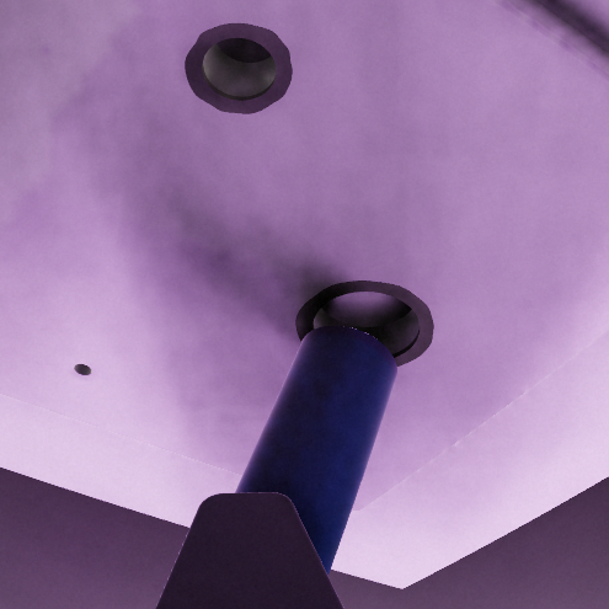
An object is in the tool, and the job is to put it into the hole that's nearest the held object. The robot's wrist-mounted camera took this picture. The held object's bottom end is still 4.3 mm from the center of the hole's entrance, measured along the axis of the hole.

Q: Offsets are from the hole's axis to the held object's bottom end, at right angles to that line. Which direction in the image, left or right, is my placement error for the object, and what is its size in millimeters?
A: Left, 2.7 mm
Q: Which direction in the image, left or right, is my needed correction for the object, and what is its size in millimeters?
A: Right, 2.7 mm
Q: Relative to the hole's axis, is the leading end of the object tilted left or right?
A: right
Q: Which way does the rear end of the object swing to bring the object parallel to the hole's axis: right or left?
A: right
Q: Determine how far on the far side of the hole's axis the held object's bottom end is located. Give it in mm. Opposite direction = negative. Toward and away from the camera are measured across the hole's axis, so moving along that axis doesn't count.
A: 2.5
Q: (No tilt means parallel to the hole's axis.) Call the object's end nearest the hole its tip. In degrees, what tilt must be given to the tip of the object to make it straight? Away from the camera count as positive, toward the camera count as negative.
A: -2°
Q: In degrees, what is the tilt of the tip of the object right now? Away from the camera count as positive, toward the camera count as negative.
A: +2°
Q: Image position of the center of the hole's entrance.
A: [366, 329]
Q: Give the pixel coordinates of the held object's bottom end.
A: [349, 359]
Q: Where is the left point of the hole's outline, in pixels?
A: [312, 327]
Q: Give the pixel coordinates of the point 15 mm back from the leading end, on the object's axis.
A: [320, 433]
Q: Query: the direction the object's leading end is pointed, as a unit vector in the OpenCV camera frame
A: [0.35, -0.78, 0.52]
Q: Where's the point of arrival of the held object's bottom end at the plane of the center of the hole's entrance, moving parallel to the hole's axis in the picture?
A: [349, 339]
